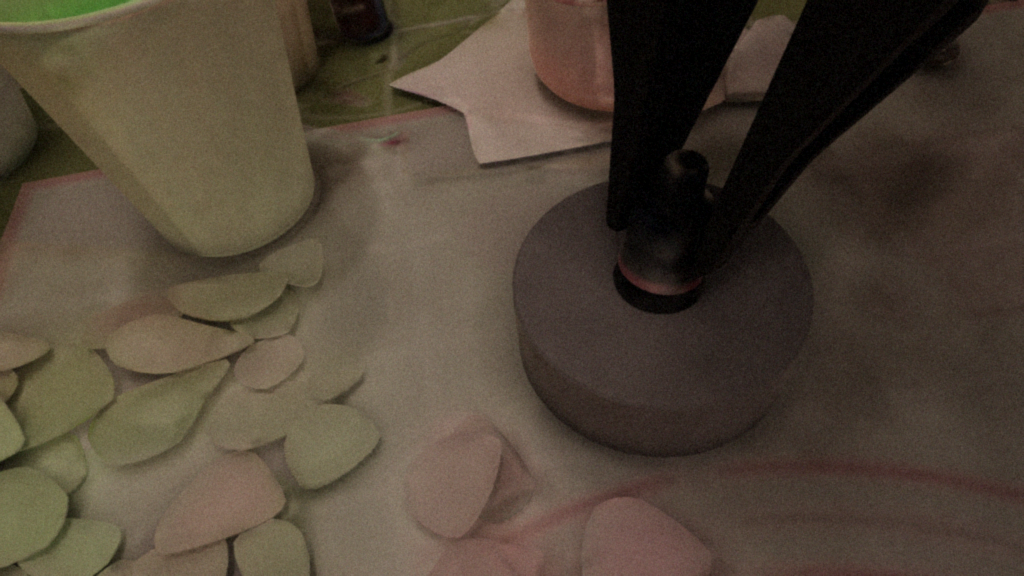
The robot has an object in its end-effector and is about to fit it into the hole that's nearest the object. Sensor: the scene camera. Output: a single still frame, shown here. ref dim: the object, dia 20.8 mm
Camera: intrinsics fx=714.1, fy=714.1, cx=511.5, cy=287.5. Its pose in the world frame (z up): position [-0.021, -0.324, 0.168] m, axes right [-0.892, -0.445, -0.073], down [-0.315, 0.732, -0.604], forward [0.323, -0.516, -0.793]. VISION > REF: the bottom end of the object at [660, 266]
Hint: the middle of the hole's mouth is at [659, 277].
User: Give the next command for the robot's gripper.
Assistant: Tilt the object's back end 4.7° left and 10.0° towards the camera, pivoting on its leading end. Then guide it straight in.

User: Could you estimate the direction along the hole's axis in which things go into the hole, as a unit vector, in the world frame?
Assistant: [0.00, 0.00, -1.00]

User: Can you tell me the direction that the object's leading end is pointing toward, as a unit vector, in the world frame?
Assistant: [0.04, 0.19, -0.98]

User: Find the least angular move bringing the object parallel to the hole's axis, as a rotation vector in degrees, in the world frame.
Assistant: [-11, 2, 0]

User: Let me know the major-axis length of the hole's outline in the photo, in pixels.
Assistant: 93 px

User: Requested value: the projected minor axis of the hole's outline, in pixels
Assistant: 71 px

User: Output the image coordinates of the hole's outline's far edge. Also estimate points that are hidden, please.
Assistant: [664, 242]

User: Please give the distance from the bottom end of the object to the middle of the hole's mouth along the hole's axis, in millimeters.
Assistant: 3.6 mm

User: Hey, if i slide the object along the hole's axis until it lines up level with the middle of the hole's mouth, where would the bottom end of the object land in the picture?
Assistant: [658, 275]

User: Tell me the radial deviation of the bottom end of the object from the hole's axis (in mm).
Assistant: 0.4 mm
